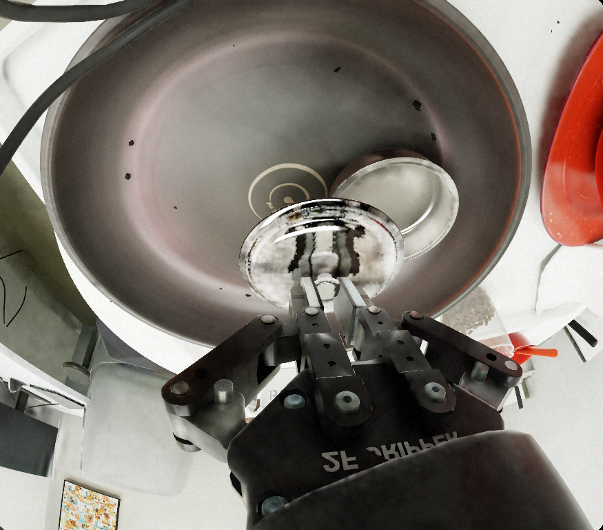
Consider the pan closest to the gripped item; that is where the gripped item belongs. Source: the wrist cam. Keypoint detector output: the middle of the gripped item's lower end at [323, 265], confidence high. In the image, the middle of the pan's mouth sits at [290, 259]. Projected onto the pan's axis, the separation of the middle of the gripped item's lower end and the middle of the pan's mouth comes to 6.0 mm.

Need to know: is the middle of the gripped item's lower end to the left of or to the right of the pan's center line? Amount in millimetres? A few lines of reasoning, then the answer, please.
Leading end at [323, 265], pan at [290, 259]
Gap along the axis ≈ 6.0 mm
Pushed straight in, it lands at [322, 257]
Its miss has a component of 32.2 px to the right
Scale that way ≈ 1.68 px/mm
Offset = 32.2 / 1.68 = 19.2 mm
=> Right, 19.2 mm

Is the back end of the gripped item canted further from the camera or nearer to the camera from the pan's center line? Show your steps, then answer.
If it were straight, the gripped item would be seen about 51° from end-on
It's seen about 49° from end-on
Its back end leans 51 - 49 = 2° nearer to the camera, so its leading end points further from the camera
=> Nearer

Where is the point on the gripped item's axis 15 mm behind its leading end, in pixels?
[325, 286]

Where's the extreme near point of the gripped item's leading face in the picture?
[321, 196]

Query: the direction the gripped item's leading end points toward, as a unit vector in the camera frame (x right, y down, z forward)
[0.05, -0.75, 0.66]

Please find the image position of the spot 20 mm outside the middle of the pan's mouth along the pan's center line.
[290, 287]

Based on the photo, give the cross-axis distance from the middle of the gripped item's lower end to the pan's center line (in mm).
19.1 mm
